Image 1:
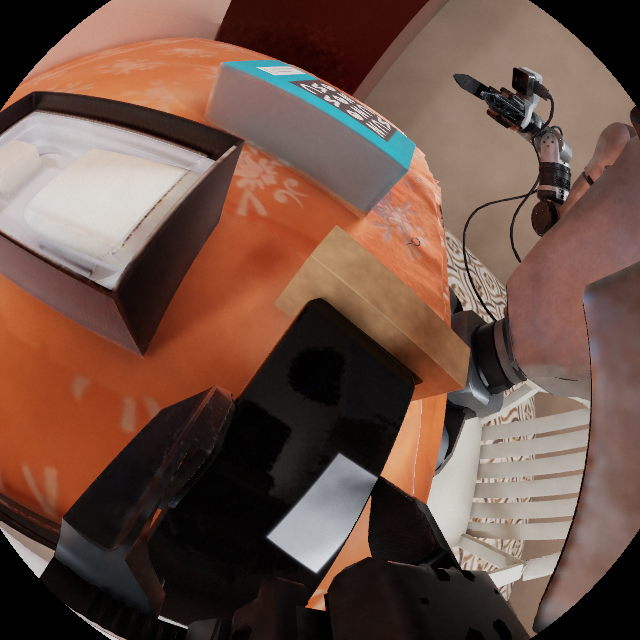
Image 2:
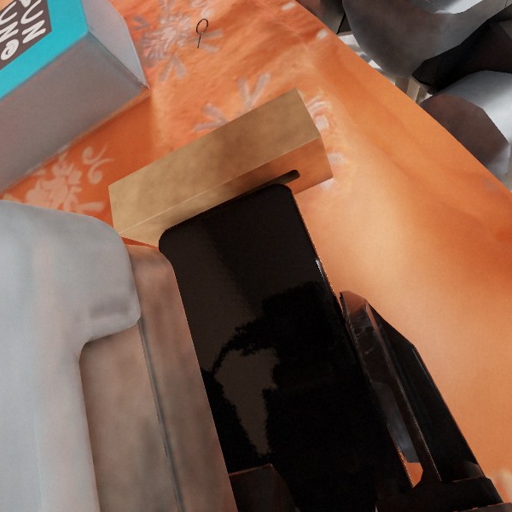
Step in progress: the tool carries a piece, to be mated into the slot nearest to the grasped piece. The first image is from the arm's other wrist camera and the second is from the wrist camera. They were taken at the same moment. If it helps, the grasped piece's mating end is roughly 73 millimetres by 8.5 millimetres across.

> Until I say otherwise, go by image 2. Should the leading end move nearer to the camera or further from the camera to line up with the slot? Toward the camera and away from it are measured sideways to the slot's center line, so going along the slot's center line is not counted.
further

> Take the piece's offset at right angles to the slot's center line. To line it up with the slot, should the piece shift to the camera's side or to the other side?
the other side

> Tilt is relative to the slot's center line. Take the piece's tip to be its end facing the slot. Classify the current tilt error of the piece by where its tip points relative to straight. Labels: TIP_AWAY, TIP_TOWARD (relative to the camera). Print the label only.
TIP_TOWARD

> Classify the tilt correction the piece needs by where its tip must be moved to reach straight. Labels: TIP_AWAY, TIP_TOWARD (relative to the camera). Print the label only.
TIP_AWAY

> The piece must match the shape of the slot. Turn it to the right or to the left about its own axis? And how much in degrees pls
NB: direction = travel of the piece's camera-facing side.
left, 1.2 deg
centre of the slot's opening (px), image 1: (371, 346)
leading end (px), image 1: (368, 341)
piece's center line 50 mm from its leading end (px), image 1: (321, 429)
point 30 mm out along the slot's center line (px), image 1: (349, 395)
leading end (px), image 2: (220, 208)
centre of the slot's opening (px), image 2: (230, 204)
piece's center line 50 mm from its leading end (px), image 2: (251, 310)
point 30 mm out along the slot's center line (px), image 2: (248, 260)
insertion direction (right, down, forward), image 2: [-0.30, -0.84, 0.45]
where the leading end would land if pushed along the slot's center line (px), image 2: (219, 206)
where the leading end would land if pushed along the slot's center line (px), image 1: (369, 339)

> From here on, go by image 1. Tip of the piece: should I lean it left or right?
Left.

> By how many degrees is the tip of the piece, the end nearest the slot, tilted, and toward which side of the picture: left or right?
2.3° to the right
